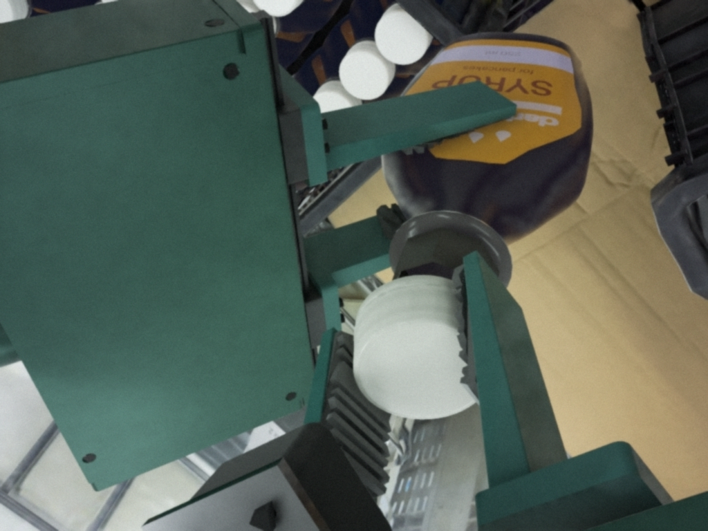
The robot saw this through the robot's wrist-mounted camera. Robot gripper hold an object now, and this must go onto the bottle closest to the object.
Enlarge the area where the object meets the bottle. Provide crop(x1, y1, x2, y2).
crop(310, 180, 510, 380)
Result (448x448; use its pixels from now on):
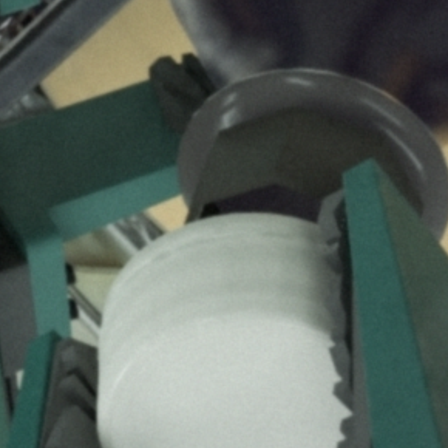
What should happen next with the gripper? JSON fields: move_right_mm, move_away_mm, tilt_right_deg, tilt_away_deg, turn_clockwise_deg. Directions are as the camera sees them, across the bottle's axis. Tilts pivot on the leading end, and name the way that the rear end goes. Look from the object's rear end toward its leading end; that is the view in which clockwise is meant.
{"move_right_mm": 2.3, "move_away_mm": 0.1, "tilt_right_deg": -14, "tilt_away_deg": 7, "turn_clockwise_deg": 0}
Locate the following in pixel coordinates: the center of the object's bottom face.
(248, 327)
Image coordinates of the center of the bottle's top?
(286, 269)
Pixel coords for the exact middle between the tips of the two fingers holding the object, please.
(245, 321)
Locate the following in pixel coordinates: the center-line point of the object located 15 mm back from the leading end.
(252, 411)
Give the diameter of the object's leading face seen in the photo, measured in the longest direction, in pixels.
295 px
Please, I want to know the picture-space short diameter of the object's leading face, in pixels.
220 px
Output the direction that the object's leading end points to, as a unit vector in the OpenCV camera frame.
[0.05, -0.59, 0.80]
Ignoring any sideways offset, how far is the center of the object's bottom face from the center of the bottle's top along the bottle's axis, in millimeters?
12.2 mm
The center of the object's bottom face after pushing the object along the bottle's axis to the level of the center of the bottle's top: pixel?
(270, 263)
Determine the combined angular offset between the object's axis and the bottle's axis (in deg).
15°
